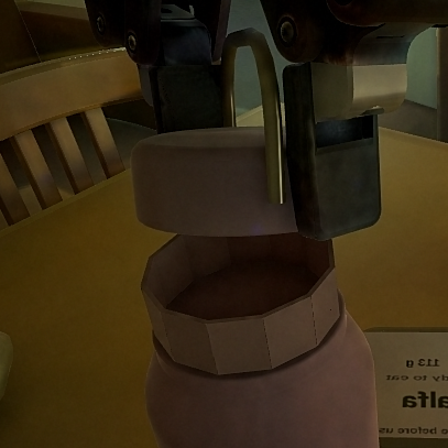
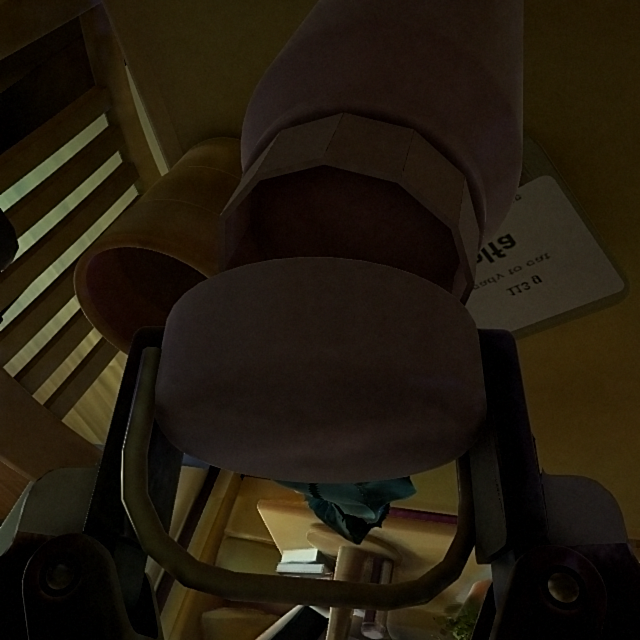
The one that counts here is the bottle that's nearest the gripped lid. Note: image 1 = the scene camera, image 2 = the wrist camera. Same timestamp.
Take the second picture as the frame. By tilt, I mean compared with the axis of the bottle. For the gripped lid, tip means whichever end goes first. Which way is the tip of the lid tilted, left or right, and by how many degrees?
Left, 14 degrees
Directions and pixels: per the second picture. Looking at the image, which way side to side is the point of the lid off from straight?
Left
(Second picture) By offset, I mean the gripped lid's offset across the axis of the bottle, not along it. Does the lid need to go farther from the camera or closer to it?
Closer to the camera, by 6.6 mm.
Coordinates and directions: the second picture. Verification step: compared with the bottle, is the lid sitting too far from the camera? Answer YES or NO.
YES
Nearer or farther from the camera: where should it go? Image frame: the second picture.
nearer
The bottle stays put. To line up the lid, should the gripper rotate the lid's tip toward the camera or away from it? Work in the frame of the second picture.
Rotate the tip 11° away from the camera.
